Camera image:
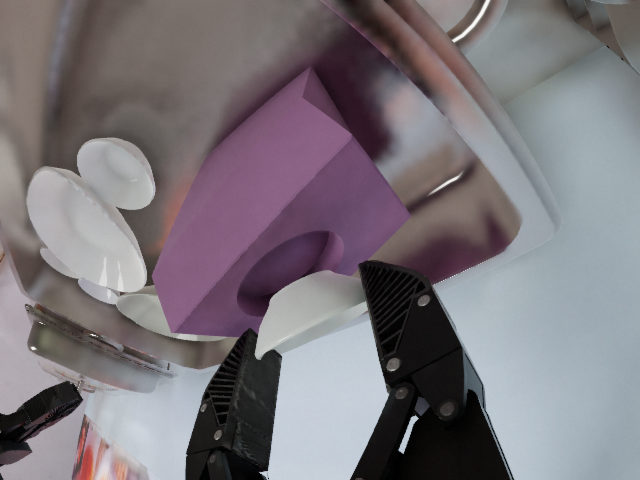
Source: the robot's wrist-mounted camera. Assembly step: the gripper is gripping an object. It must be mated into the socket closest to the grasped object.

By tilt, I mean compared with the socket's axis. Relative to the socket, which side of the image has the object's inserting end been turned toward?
Right
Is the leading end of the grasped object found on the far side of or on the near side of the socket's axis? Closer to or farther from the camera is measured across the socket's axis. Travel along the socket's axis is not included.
far side
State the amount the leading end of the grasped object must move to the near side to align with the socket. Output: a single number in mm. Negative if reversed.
3
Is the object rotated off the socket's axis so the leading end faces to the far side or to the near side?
near side
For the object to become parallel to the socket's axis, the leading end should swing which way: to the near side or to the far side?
far side
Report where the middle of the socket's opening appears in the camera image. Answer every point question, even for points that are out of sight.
[293, 277]
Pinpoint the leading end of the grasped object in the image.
[301, 288]
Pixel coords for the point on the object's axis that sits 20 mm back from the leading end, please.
[319, 322]
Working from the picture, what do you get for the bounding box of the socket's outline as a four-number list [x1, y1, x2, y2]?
[237, 230, 343, 316]
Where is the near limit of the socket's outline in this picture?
[273, 248]
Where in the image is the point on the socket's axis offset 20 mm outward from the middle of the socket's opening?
[314, 307]
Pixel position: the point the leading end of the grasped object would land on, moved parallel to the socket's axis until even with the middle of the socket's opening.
[295, 279]
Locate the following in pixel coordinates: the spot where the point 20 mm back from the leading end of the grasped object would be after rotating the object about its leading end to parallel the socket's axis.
[322, 318]
